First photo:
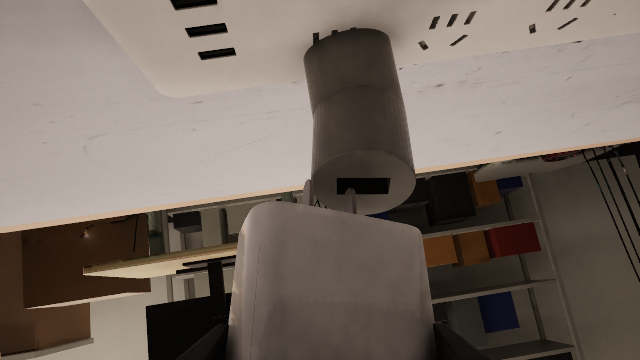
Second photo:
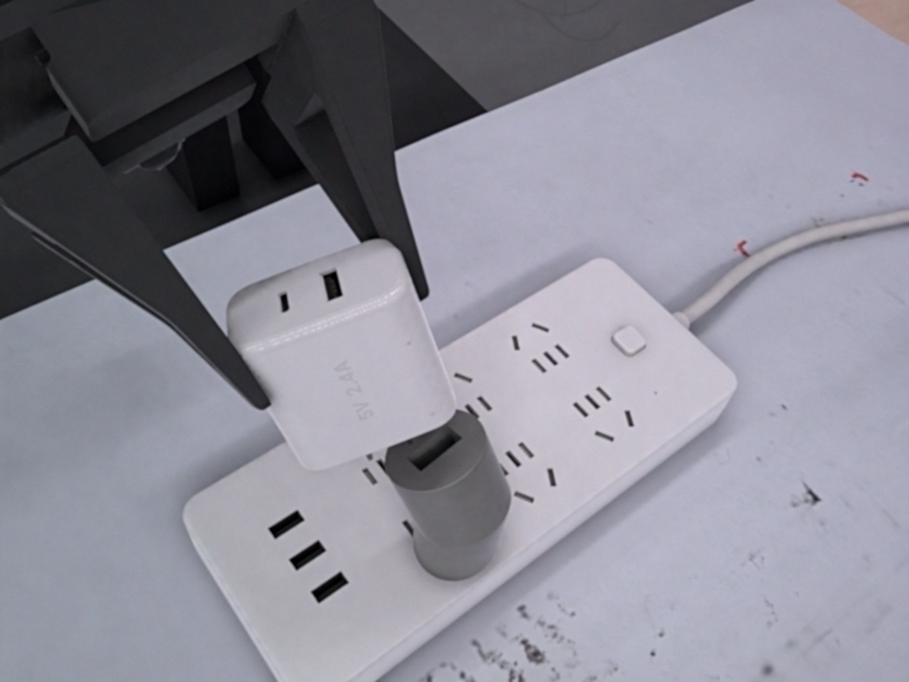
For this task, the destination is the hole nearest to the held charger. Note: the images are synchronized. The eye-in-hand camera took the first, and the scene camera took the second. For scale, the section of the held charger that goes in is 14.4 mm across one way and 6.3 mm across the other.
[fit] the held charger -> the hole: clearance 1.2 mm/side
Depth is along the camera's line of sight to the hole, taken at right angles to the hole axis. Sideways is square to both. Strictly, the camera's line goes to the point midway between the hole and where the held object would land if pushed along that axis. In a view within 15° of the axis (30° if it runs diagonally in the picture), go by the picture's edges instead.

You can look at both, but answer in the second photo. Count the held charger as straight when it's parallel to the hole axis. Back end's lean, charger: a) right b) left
a
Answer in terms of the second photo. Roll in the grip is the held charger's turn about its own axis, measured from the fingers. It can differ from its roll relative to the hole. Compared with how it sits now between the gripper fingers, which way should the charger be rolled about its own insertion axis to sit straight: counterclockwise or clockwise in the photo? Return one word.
counterclockwise
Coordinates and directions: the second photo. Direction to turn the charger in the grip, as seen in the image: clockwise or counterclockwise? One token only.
counterclockwise
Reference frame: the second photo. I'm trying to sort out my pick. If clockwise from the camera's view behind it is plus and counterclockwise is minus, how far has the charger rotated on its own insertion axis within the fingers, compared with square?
22°
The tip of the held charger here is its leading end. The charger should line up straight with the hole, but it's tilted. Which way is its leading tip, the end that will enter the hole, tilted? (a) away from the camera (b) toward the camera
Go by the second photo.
a
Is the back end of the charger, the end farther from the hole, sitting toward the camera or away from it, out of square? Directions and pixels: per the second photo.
Toward the camera
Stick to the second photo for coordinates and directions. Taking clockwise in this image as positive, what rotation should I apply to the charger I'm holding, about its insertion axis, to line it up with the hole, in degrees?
-23°
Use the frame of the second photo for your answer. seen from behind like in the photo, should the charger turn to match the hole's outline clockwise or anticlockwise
anticlockwise
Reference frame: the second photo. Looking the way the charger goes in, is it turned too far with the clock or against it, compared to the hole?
With it
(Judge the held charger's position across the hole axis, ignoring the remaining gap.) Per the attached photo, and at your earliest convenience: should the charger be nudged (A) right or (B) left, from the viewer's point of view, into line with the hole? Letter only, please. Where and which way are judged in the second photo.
A
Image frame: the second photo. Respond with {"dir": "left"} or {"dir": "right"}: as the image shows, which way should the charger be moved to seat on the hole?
{"dir": "right"}
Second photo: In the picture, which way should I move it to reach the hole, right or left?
right
